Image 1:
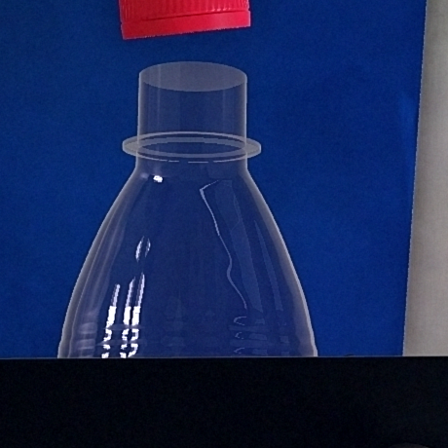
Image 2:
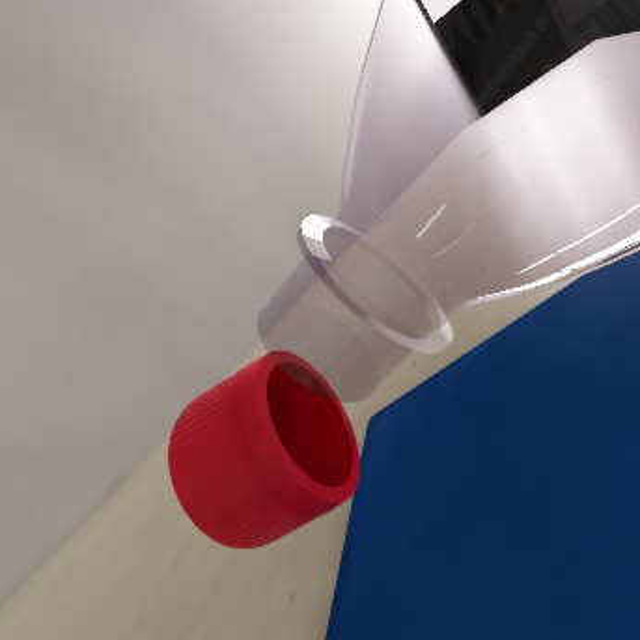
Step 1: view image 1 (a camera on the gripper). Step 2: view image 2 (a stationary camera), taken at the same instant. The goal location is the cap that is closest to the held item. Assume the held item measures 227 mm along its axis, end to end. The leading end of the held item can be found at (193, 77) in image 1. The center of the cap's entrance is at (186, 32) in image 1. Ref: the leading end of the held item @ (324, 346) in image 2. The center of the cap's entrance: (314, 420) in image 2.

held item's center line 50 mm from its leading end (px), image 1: (189, 291)
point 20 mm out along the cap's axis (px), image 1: (194, 113)
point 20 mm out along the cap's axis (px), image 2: (403, 368)
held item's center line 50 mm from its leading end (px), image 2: (518, 131)
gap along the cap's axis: 10.4 mm
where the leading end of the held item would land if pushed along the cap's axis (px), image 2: (275, 375)
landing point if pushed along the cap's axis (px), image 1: (188, 32)
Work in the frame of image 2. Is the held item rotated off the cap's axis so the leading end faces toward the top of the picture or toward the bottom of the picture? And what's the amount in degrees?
down, 14.7°
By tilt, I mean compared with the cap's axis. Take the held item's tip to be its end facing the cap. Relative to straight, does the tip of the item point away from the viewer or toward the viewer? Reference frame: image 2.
away
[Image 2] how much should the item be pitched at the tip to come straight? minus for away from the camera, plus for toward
+13.9°
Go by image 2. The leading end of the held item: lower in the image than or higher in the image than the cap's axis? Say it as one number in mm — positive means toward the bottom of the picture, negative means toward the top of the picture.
-11.1
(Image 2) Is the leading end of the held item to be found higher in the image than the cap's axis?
yes
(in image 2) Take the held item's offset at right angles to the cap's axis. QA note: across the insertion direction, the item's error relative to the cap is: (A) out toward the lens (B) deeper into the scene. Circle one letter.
A
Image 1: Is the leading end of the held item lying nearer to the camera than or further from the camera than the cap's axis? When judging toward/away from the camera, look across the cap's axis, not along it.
nearer
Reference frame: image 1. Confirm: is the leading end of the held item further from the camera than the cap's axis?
no
